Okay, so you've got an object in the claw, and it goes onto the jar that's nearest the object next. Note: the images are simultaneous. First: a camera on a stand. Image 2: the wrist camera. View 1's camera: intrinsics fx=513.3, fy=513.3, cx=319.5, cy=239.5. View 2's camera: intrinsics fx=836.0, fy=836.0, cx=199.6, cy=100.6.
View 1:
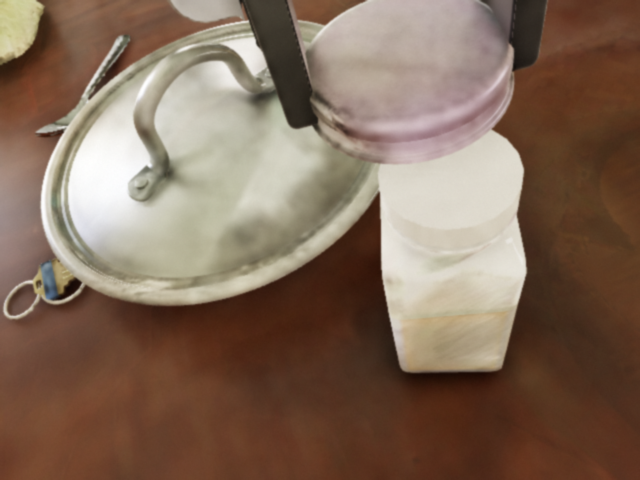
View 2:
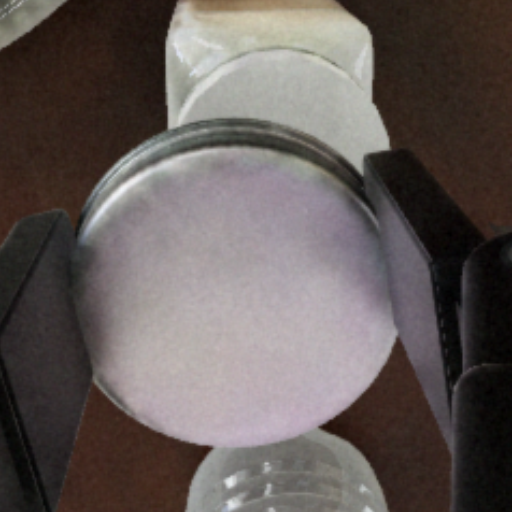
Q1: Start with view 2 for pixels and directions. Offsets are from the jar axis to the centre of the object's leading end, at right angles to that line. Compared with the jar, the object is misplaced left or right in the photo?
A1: Left
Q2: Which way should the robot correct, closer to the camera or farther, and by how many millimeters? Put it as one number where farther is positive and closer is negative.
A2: -2.1 mm
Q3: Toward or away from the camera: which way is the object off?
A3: Away from the camera
